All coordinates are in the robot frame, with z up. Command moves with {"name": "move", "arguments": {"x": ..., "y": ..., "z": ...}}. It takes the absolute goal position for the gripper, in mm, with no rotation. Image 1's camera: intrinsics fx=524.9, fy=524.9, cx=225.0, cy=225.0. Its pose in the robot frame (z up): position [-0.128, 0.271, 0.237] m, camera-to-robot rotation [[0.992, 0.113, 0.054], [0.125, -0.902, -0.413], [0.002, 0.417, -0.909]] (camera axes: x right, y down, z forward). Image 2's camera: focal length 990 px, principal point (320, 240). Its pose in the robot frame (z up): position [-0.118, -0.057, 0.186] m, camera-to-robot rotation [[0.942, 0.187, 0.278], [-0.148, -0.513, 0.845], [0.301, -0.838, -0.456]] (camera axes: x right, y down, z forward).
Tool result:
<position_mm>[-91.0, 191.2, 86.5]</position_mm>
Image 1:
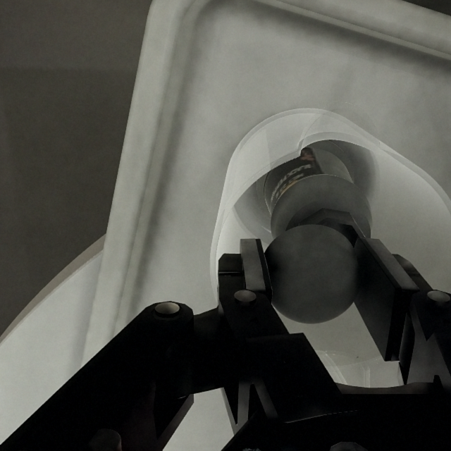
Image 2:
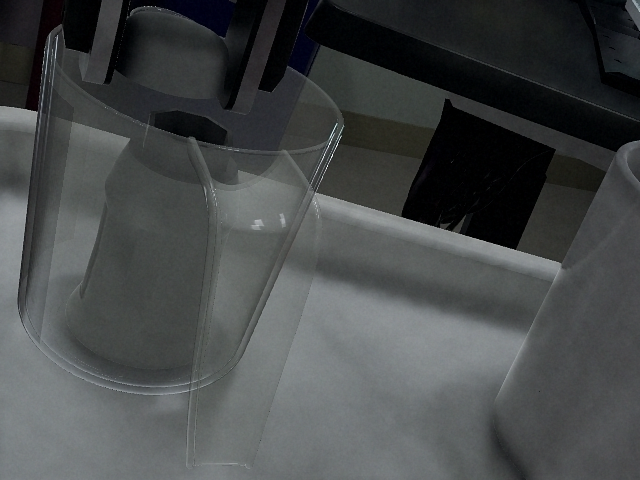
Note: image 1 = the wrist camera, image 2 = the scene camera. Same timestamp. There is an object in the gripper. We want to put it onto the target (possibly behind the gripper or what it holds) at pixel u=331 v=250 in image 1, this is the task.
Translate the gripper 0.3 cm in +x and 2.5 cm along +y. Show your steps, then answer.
Now at [-91.0, 191.2, 86.5]
Move by [3.0, 25.0, 0.0]
x: -91.0 + 3.0 = -88.0
y: 191.2 + 25.0 = 216.2
z: 86.5 + 0.0 = 86.5
Answer: {"name": "move", "arguments": {"x": -88.0, "y": 216.2, "z": 86.5}}
